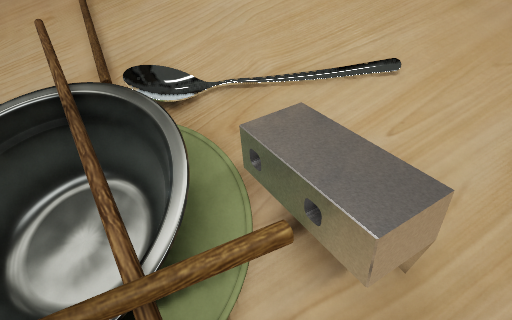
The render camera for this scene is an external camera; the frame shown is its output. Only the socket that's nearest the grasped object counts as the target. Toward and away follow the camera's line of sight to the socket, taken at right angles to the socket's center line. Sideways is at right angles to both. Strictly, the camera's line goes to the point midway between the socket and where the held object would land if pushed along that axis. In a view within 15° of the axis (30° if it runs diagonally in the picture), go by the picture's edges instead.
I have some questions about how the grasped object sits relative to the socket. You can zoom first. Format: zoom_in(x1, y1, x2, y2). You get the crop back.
zoom_in(180, 130, 360, 310)
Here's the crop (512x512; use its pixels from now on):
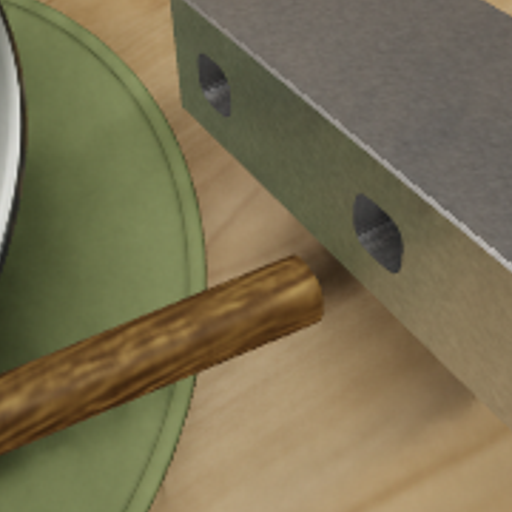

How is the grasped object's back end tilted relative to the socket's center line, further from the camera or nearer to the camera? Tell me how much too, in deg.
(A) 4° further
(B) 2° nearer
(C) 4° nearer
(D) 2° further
A

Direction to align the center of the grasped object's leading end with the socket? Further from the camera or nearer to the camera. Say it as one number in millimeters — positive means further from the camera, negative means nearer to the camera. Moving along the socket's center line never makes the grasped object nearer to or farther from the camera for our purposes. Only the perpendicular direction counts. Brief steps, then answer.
Leading end at (310, 286), socket at (377, 233)
Gap along the axis ≈ 11.8 mm
Pushed straight in, it lands at (389, 243)
Its miss has a component of 6.3 px nearer to the camera
Scale that way ≈ 3.86 px/mm
Offset = 6.3 / 3.86 = 1.6 mm
Answer: 1.6

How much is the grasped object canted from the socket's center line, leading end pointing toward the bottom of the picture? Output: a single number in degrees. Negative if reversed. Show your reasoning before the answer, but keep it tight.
Leading end at (310, 286)
30 mm back along its center line: (64, 387)
If it were straight, that would be at (76, 413)
The difference has a component of 28.7 px toward the top of the picture
At about 9.74 px/mm, that's 28.7 / 9.74 = 2.9 mm
Its back end leans asin(2.9 / 30) = 6° that way, so its leading end points toward the bottom of the picture
Answer: 6
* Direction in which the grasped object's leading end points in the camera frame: [0.91, -0.30, 0.30]
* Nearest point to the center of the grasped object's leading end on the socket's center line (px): (299, 275)
